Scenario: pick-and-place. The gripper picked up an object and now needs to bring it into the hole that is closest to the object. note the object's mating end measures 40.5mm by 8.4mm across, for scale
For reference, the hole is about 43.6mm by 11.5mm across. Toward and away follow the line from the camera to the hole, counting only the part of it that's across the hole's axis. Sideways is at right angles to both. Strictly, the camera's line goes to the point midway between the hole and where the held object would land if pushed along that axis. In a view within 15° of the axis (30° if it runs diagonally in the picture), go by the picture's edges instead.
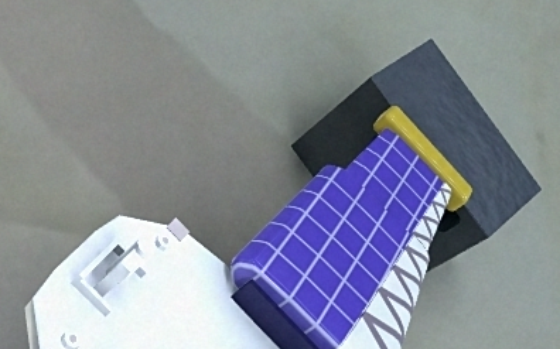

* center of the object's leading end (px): [427, 152]
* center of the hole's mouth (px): [416, 179]
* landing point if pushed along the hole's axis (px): [438, 144]
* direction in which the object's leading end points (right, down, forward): [0.43, -0.53, 0.73]
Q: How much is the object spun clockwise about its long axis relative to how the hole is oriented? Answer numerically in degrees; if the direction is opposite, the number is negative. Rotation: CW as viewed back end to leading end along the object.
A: -1
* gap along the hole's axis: 7 mm
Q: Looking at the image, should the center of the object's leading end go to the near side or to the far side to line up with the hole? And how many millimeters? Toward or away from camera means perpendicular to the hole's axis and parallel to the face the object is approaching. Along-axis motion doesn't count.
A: far side, 17 mm
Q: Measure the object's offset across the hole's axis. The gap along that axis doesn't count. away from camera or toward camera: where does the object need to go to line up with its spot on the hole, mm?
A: away from camera, 17 mm
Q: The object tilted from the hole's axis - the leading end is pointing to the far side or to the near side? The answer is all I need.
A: far side
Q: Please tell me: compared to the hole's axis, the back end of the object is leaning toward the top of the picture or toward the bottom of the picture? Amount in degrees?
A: down, 10°
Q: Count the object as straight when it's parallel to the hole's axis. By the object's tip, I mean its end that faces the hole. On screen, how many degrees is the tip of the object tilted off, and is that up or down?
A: 10°, up
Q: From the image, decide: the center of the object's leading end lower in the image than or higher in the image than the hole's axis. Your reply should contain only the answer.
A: higher
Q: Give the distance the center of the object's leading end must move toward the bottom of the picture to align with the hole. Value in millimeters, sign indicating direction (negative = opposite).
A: 5
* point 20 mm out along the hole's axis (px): [385, 202]
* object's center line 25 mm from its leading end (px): [406, 184]
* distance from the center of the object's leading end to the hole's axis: 18 mm
